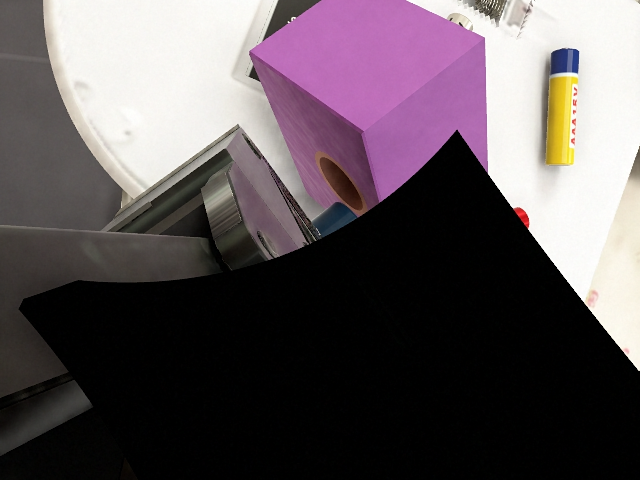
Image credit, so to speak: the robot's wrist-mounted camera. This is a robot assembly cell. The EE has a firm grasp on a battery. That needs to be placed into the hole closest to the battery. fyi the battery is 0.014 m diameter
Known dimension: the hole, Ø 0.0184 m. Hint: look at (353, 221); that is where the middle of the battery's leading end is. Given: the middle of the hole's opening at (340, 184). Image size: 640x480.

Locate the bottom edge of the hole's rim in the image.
(361, 210)
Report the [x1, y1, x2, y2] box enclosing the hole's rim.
[319, 157, 362, 210]
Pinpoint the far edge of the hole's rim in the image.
(334, 190)
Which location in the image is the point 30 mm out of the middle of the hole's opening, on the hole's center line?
(256, 250)
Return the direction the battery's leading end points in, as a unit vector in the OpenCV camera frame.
[0.77, -0.60, 0.20]
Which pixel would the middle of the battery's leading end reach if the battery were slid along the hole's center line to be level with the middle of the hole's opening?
(369, 207)
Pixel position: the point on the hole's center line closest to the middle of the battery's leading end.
(324, 196)
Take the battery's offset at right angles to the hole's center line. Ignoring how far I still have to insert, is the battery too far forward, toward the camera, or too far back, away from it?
It's too far forward.
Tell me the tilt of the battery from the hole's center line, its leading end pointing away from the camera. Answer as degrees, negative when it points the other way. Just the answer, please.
0
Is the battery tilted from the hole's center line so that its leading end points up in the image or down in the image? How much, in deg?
1 degree down
